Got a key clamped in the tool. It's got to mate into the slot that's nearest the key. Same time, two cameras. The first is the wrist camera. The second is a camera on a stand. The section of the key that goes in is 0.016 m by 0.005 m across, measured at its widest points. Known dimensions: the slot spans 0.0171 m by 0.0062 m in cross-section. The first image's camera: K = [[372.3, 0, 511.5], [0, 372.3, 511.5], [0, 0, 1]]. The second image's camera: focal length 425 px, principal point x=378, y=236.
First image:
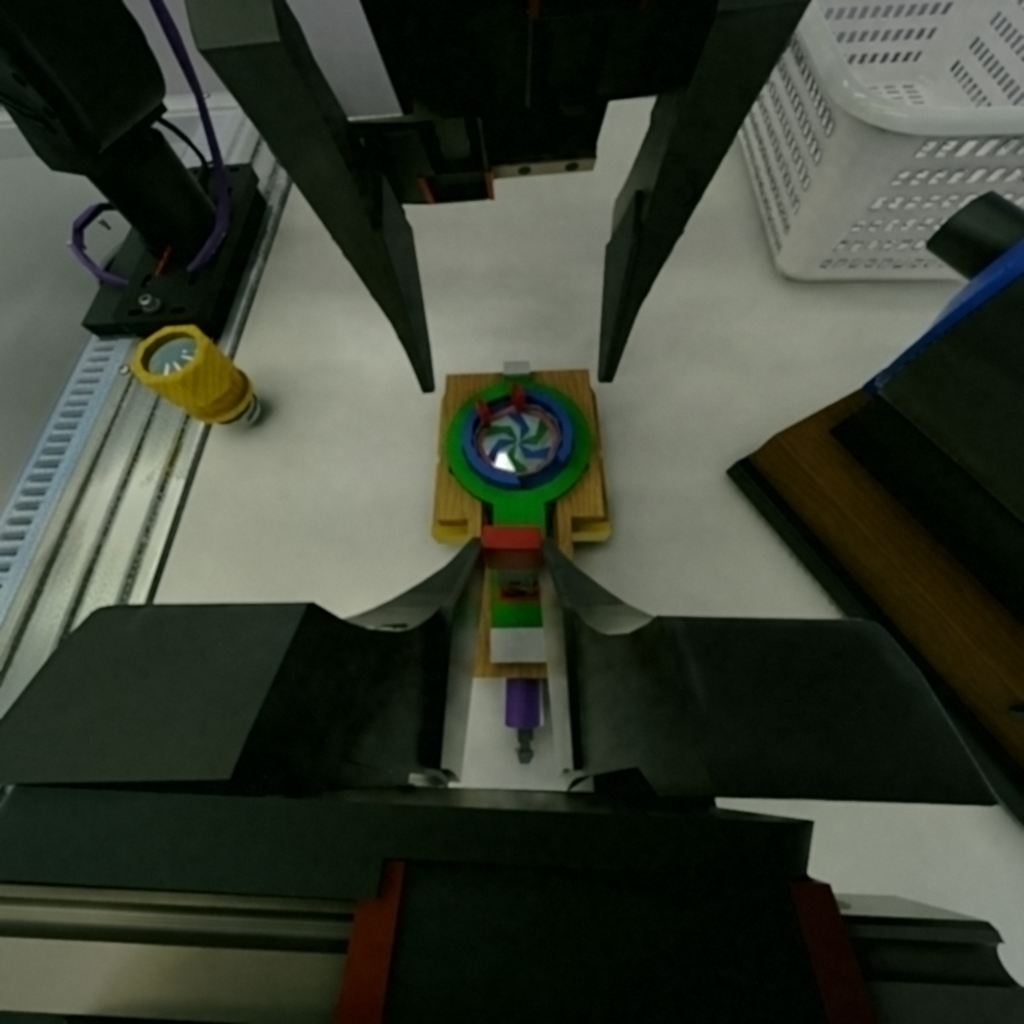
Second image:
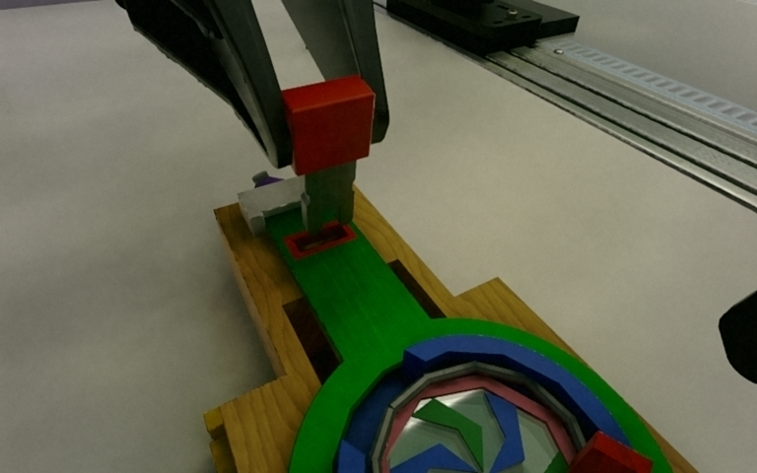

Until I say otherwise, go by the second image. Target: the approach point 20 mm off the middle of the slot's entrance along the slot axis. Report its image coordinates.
x=315, y=190

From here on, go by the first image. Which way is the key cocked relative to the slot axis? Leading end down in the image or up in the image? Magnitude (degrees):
Down, 10 deg

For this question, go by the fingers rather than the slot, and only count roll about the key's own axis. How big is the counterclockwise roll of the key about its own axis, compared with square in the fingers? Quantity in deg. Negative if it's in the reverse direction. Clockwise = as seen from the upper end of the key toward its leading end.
0

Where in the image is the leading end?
x=514, y=585

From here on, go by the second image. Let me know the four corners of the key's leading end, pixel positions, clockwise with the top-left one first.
x=306, y=231, x=345, y=218, x=349, y=225, x=310, y=238

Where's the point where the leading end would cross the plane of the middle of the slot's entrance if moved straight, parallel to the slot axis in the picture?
x=329, y=238

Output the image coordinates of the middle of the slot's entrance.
x=320, y=237

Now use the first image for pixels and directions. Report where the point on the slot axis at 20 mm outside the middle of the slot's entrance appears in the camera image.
x=519, y=583

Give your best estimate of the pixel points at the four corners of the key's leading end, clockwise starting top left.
x=500, y=581, x=529, y=582, x=529, y=588, x=499, y=588

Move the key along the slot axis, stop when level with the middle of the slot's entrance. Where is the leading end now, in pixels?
x=515, y=586

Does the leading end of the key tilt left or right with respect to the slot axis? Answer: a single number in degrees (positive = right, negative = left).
-1

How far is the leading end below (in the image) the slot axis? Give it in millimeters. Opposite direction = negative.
-1.7

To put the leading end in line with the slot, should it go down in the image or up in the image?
Down

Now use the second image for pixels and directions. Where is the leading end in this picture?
x=328, y=228

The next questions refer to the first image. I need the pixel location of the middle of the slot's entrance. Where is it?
x=520, y=590

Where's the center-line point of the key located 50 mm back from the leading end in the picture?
x=512, y=539

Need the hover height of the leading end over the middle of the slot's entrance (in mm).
4.6 mm

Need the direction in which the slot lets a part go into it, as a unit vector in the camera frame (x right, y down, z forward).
[0.05, 0.35, 0.93]

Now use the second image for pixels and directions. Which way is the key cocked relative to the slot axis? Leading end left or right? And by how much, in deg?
Left, 2 deg
